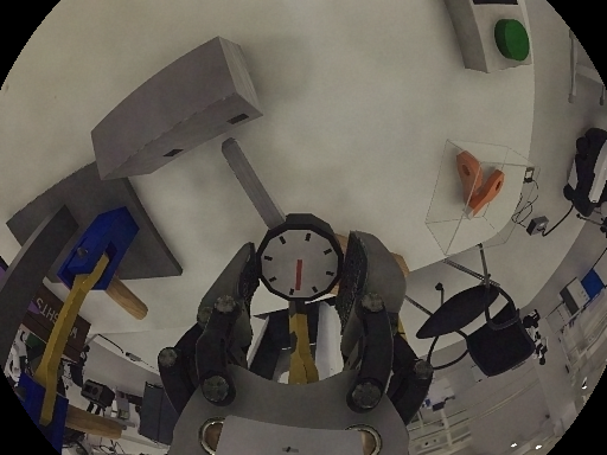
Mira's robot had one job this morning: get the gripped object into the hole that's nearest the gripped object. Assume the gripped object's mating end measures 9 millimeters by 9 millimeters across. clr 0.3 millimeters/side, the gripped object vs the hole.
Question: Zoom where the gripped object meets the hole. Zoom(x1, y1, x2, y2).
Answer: zoom(160, 100, 280, 220)
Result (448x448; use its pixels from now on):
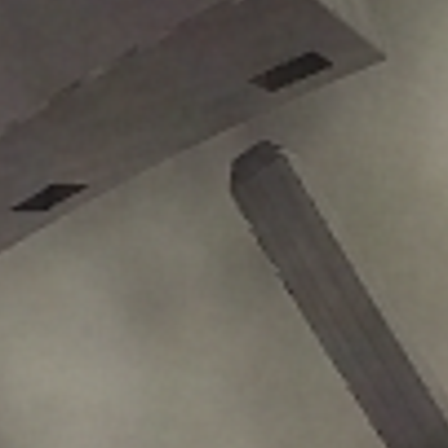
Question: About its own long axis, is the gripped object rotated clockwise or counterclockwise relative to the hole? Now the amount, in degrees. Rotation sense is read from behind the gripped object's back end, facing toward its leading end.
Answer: Unclear from this view: probably between 27° clockwise and 5° counterclockwise. I'd look again from closer, or from another side.
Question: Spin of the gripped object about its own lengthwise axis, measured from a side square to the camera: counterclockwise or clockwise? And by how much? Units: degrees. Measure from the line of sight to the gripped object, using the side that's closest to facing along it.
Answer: Hard to tell from this view: somewhere between 5° clockwise and 26° counterclockwise. A closer look or another angle would help.
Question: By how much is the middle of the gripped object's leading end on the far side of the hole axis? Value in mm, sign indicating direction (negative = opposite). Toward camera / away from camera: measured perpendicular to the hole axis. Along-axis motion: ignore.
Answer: 3
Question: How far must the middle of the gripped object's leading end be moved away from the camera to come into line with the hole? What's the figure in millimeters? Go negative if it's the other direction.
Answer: -3
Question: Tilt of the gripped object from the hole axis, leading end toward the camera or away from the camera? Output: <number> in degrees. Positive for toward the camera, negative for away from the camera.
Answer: 0
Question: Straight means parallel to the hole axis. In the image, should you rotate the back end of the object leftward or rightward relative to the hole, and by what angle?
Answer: Leftward, 11°
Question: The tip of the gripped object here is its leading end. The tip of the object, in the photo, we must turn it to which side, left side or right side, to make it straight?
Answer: right
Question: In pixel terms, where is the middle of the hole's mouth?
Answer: x=291, y=72
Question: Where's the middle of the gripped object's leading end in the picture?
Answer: x=252, y=151
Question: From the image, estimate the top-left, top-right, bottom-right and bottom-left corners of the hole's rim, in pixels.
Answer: x=245, y=81, x=312, y=50, x=334, y=64, x=272, y=92
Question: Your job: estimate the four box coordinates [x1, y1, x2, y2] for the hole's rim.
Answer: [245, 50, 334, 92]
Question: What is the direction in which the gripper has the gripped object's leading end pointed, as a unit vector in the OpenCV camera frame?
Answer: [-0.50, -0.83, -0.25]
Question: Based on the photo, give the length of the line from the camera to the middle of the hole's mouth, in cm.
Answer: 11.9 cm
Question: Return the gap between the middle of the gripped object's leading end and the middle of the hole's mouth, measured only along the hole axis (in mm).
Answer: 8 mm
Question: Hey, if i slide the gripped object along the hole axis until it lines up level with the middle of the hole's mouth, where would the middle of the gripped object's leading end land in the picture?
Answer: x=234, y=99
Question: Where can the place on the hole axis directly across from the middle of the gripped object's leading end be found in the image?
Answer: x=309, y=125
